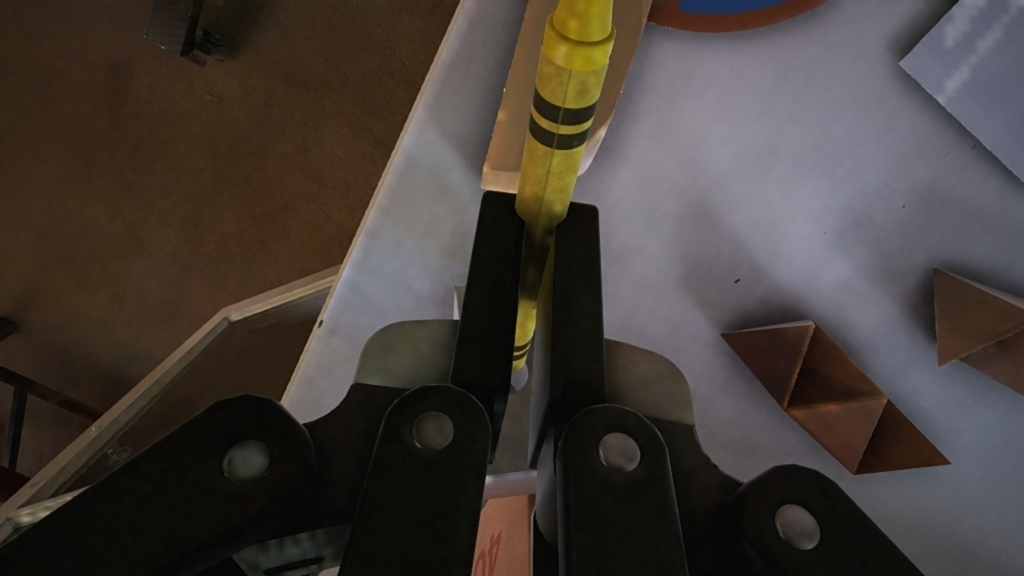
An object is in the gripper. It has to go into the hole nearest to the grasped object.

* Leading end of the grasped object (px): (507, 357)
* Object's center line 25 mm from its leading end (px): (521, 297)
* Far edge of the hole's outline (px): (510, 351)
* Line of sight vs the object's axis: 28.1 deg
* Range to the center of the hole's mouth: 13.3 cm
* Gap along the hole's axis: 1.1 mm
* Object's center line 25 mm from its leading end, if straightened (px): (520, 305)
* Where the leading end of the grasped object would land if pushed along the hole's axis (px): (507, 359)
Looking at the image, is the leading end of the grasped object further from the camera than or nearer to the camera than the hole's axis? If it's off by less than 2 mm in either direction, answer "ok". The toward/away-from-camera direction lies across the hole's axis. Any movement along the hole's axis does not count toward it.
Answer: Further
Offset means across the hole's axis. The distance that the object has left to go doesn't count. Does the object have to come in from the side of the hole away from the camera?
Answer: Yes
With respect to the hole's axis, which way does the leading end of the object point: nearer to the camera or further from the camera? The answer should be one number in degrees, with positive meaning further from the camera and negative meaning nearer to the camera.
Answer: -4.2
